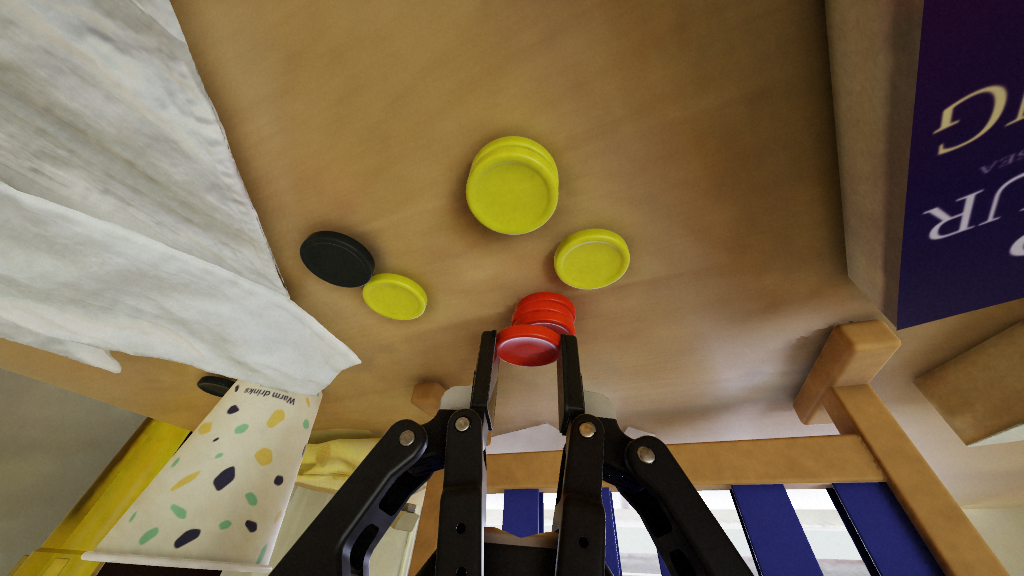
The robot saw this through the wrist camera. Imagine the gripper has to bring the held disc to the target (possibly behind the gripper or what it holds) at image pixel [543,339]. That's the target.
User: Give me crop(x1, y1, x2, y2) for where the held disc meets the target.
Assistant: crop(420, 260, 600, 440)
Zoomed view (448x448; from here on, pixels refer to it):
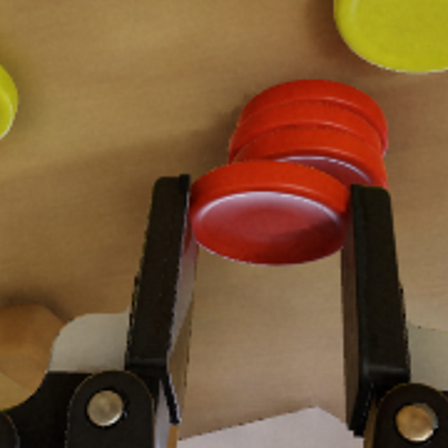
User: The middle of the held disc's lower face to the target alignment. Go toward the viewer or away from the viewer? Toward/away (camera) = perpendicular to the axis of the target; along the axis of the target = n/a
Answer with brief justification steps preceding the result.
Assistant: Leading end at [269, 203], target at [307, 197]
Gap along the axis ≈ 6.7 mm
Pushed straight on, it lands at [270, 173]
Its miss has a component of 22.6 px toward the viewer
Scale that way ≈ 2.9 px/mm
Offset = 22.6 / 2.9 = 7.8 mm
=> away
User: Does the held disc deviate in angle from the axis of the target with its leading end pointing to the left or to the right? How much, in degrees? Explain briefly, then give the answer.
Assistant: Leading end at [269, 203]
10 mm back along its center line: [267, 252]
If it were straight, that would be at [268, 250]
The difference has a component of 0.8 px to the left
At about 5.55 px/mm, that's 0.8 / 5.55 = 0.1 mm
Its rear end leans asin(0.1 / 10) = 1° that way, so its leading end points to the right
=> 1° right
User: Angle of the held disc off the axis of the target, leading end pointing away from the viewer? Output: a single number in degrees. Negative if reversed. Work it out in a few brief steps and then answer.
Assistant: If it were straight, the held disc would be seen about 57° from end-on
It's seen about 61° from end-on
Its rear end leans 61 - 57 = 4° away from the viewer, so its leading end points toward the viewer
=> -4
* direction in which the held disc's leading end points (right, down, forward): [0.07, -0.78, 0.62]
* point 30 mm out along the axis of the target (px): [309, 341]
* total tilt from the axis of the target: 4°
